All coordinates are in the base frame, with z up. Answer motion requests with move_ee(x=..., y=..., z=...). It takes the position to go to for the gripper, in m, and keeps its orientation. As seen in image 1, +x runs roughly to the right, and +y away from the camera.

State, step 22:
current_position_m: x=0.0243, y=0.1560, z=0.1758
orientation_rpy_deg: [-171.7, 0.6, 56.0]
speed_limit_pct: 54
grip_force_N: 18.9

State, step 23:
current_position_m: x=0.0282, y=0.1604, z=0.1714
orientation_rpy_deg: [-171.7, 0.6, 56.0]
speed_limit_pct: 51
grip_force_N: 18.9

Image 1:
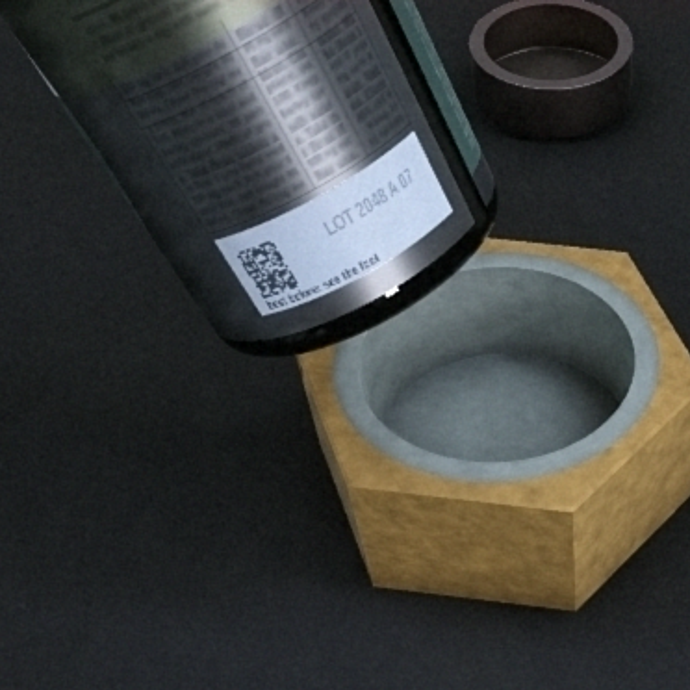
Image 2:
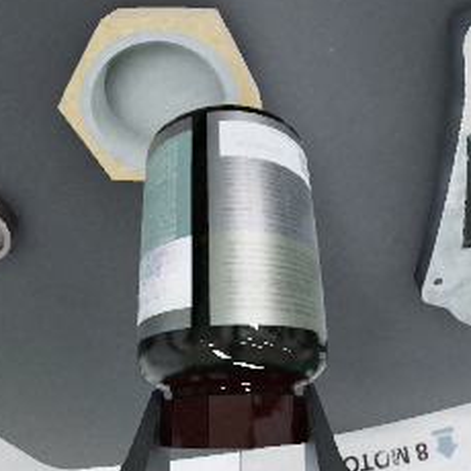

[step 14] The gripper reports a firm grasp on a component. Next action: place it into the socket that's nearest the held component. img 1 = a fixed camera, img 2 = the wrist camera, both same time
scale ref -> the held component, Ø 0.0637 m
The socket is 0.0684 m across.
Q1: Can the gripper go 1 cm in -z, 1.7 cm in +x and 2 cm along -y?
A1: move_ee(x=0.0452, y=0.1404, z=0.1614)
